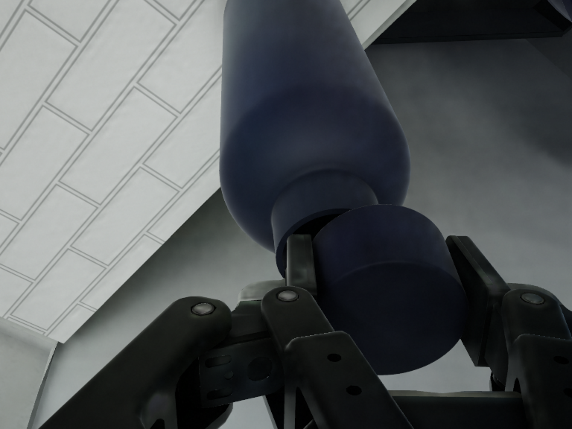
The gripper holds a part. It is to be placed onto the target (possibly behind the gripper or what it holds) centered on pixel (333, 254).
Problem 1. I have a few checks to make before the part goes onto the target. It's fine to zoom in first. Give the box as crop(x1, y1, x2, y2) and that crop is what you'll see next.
crop(230, 80, 530, 380)
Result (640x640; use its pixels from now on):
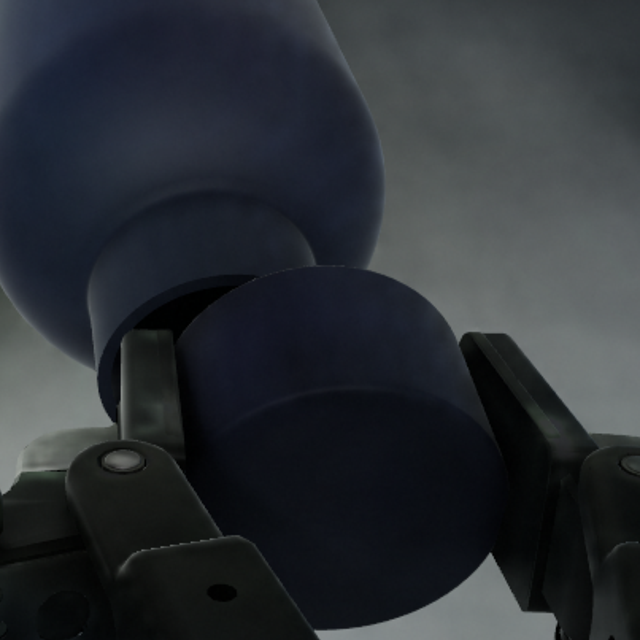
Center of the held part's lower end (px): (310, 387)
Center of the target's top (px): (220, 373)
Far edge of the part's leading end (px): (334, 493)
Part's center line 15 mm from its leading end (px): (325, 458)
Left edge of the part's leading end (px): (164, 418)
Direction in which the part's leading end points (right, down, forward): [0.00, -0.56, 0.83]
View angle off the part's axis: 40°
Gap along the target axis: 7.0 mm
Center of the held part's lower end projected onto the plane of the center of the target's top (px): (300, 355)
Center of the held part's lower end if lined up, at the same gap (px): (227, 406)

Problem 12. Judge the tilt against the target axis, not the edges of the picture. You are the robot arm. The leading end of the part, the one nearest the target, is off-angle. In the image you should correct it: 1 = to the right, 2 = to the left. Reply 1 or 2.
2

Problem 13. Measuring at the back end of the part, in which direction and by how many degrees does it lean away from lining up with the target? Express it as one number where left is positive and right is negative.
+3°

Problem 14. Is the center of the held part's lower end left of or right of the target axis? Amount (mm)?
12.0 mm right

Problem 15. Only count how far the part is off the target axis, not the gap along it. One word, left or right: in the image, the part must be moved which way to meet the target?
left

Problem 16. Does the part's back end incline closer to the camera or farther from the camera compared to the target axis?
Closer
